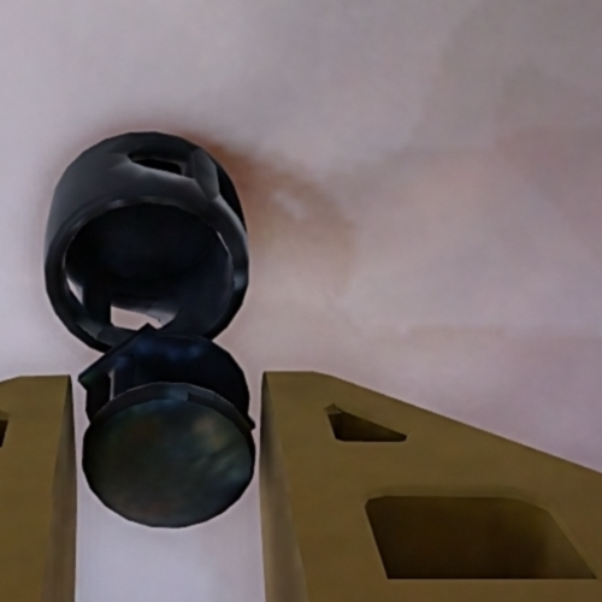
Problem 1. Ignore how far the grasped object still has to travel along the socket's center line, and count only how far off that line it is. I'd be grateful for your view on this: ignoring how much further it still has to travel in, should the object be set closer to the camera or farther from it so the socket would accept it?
closer
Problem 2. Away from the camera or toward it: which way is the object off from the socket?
away
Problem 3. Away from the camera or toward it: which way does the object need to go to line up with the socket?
toward
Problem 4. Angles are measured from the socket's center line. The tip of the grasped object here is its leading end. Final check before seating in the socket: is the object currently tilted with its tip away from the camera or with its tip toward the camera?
It is tilted with its tip 2° toward the camera.
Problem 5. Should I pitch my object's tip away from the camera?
Yes.
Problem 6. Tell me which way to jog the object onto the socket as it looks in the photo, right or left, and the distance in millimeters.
Left, 1.2 millimeters
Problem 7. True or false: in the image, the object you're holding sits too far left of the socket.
False
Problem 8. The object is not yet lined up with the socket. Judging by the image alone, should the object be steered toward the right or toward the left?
Toward the left
